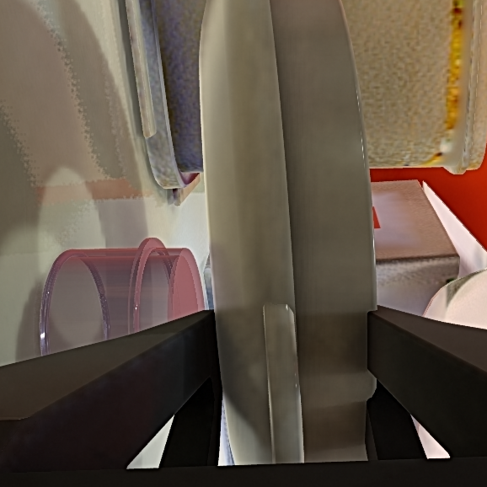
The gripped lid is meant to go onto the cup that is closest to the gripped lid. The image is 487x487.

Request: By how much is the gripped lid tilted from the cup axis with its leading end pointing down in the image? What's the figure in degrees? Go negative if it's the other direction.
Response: +1

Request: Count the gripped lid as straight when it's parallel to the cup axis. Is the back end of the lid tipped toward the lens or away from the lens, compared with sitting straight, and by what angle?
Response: Away from the lens, 7°

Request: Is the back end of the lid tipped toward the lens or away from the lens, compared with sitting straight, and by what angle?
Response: Away from the lens, 7°

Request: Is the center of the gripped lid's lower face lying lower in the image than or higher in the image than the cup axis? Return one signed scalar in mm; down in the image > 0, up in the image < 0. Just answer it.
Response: -18.7

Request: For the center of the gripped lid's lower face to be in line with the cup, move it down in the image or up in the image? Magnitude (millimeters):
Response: Down, 18.7 mm

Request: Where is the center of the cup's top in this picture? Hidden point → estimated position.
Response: (191, 328)

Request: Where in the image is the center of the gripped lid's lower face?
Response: (219, 251)

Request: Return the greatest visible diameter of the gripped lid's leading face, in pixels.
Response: 467 px

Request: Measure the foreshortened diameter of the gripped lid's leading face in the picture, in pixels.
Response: 18 px

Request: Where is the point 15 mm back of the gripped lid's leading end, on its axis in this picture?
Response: (279, 247)

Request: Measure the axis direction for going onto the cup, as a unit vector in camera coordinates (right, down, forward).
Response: [-1.00, 0.05, 0.07]

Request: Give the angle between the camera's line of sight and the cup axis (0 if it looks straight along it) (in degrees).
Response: 78°

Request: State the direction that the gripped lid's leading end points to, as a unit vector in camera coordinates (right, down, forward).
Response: [-1.00, 0.07, -0.05]

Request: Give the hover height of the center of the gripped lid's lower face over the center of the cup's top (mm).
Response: 7.8 mm

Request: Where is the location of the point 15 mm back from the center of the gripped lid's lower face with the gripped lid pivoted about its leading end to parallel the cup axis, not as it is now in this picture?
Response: (279, 248)

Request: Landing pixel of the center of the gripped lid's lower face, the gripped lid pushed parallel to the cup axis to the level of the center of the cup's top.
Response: (188, 253)

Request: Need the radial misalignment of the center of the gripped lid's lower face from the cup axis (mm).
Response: 18.7 mm
